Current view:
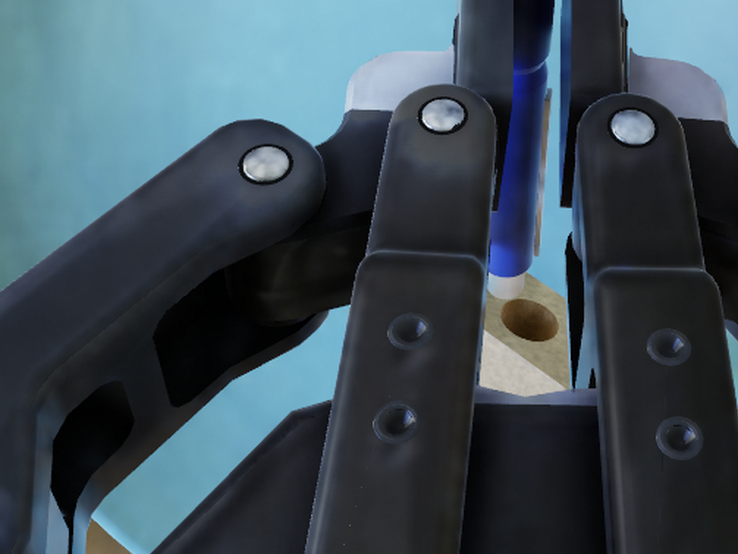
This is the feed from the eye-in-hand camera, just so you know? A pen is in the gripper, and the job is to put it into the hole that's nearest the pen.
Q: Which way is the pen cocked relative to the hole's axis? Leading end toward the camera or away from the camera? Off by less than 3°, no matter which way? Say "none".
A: Away
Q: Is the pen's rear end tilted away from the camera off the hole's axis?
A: No
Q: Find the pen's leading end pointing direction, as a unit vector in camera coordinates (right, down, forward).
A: [-0.06, 0.75, 0.66]
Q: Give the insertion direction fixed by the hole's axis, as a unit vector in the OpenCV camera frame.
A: [-0.29, 0.86, 0.43]
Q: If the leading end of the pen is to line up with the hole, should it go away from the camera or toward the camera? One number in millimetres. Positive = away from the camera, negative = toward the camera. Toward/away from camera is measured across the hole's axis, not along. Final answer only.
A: 7.6
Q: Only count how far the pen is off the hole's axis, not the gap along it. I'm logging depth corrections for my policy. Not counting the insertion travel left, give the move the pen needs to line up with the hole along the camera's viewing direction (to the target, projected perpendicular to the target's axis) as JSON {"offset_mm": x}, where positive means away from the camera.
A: {"offset_mm": 7.6}
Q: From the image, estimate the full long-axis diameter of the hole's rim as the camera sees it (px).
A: 61 px
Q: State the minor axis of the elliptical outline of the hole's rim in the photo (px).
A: 39 px
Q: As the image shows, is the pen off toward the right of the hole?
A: No
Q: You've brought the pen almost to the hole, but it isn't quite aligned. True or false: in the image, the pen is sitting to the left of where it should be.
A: True
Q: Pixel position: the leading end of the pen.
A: x=505, y=286
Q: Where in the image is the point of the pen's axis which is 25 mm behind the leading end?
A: x=510, y=197
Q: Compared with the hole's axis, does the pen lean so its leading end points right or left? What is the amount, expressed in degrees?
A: Right, 9°
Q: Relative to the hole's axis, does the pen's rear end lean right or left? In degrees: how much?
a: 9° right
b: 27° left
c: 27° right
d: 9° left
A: d
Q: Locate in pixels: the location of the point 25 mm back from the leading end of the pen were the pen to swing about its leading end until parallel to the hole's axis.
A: x=544, y=176
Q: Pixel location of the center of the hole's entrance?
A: x=529, y=319
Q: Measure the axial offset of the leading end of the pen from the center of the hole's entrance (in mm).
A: 11.1 mm
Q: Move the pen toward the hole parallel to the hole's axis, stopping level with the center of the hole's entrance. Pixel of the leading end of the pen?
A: x=488, y=332
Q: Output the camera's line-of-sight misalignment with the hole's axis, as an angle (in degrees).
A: 52°
